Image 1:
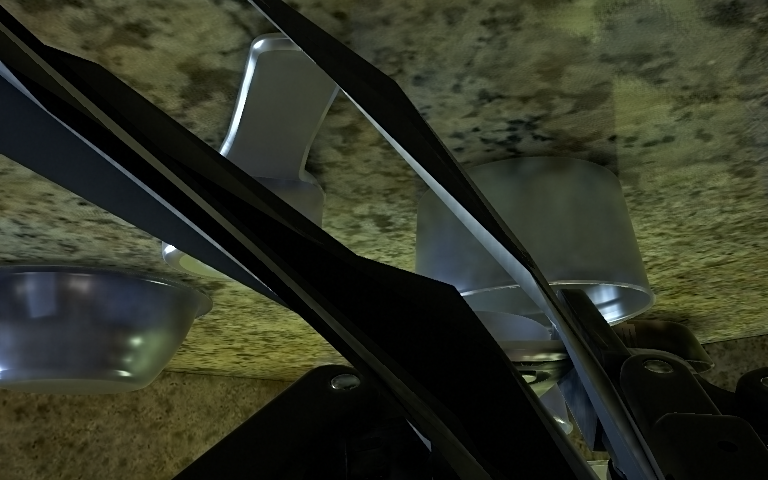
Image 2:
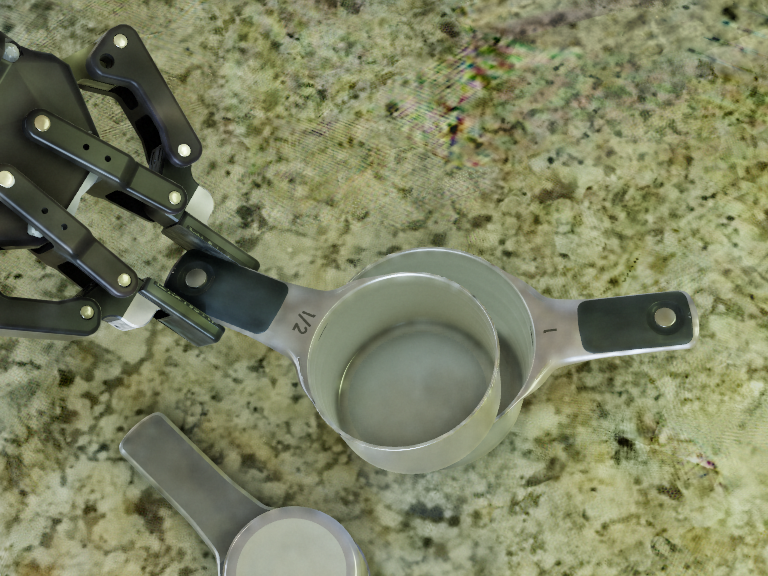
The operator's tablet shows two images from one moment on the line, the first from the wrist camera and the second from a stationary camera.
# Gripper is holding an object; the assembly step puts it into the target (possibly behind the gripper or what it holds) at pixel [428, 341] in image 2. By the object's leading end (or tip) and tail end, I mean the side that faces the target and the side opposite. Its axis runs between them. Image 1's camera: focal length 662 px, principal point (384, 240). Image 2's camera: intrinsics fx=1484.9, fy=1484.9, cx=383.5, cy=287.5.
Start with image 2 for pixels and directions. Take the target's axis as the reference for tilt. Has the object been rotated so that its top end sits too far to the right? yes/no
no

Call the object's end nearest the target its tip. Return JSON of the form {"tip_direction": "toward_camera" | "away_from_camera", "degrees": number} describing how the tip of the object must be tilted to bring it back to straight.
{"tip_direction": "away_from_camera", "degrees": 2}

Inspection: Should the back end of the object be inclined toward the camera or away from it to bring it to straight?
The back end should be inclined 2° toward the camera.

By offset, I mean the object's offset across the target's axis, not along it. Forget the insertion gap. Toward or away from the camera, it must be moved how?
Away from the camera

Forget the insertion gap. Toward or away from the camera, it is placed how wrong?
Too much toward the camera

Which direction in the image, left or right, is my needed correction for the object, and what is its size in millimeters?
Right, 7 mm
